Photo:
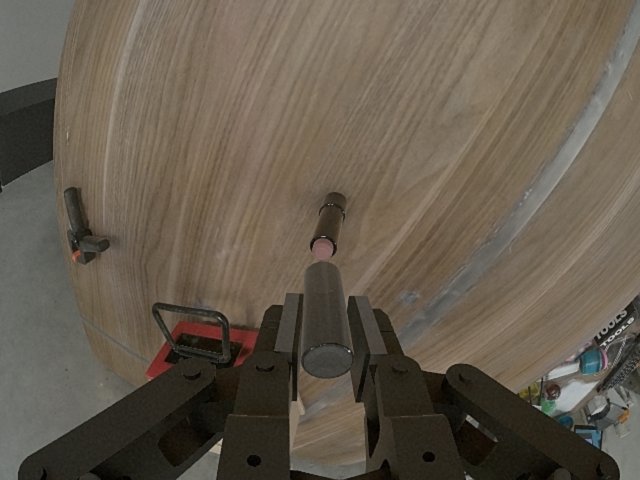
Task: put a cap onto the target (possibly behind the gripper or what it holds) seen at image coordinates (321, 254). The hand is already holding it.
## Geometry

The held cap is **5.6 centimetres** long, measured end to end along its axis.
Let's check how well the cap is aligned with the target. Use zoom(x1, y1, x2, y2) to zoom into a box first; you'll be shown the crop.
zoom(290, 200, 420, 330)
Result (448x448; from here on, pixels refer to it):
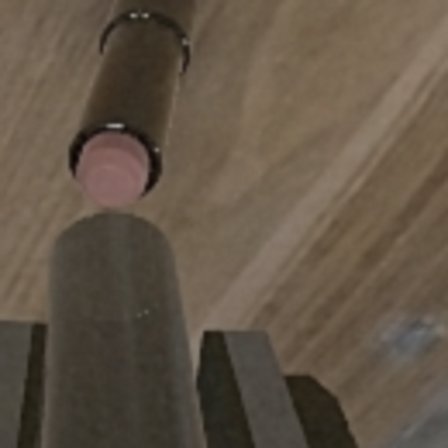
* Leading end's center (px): (111, 268)
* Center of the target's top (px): (108, 187)
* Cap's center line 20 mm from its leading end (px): (116, 348)
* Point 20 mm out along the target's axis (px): (87, 265)
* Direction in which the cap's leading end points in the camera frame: [-0.03, -0.39, 0.92]
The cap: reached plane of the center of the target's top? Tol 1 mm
No
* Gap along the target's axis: 0.020 m
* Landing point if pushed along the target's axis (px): (129, 190)
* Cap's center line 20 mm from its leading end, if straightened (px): (87, 366)
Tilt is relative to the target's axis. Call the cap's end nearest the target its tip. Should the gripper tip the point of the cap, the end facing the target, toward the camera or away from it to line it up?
Toward the camera
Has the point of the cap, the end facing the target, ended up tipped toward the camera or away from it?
Away from it
